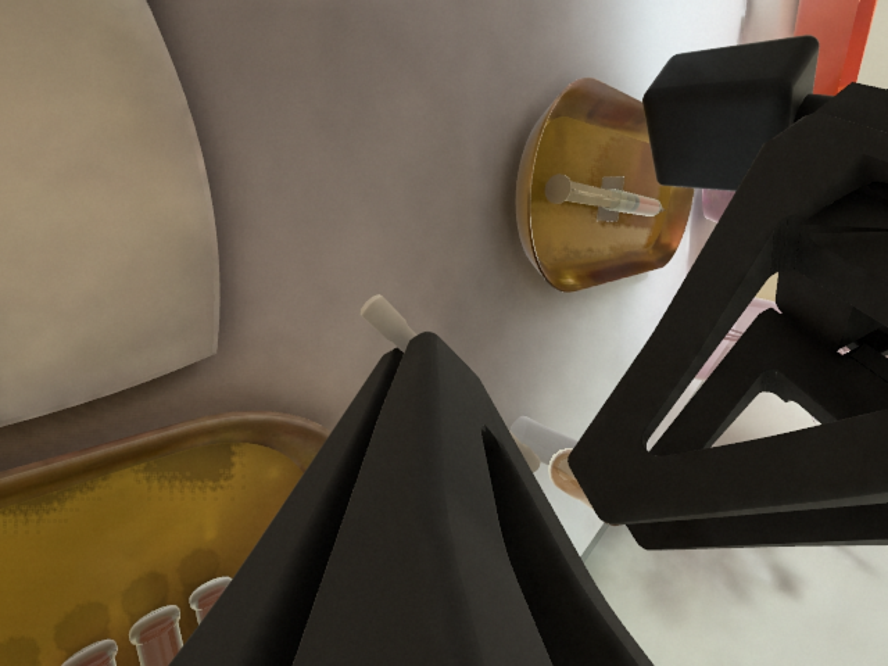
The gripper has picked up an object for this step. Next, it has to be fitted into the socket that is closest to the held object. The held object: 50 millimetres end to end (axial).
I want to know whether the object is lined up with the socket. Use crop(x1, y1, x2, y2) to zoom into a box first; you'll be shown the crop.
crop(480, 420, 620, 560)
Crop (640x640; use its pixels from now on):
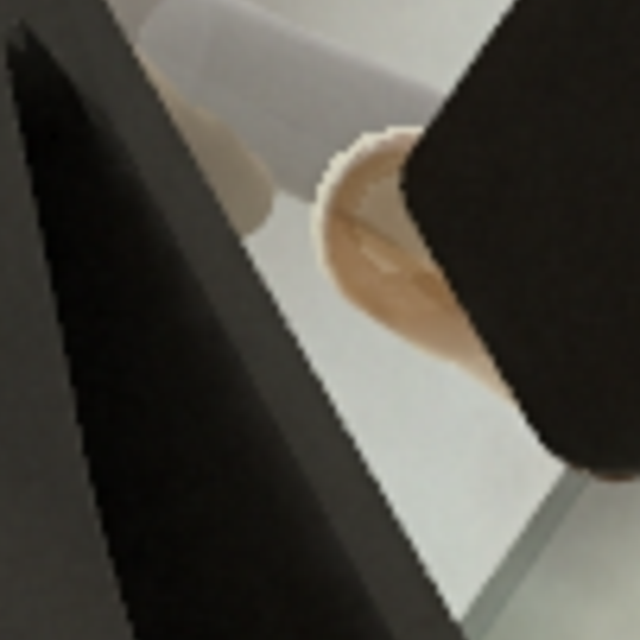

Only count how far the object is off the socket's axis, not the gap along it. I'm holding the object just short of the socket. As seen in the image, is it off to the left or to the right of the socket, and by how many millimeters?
To the left, 4 mm

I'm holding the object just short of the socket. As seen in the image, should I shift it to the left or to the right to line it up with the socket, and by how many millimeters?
To the right, 4 mm

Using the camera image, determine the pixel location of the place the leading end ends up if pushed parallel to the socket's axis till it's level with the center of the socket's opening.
[319, 257]

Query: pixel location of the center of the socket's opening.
[406, 224]

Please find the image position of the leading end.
[233, 199]

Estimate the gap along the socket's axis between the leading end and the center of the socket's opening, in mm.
10 mm

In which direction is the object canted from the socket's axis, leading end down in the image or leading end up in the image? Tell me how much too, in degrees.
Can't tell exactly from this view: probably between 4° up and 29° down. A closer look or another angle would help.

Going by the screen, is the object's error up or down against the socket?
The error is down on the screen.

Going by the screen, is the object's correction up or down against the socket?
The correction is up on the screen.

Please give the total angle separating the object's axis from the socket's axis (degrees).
8°
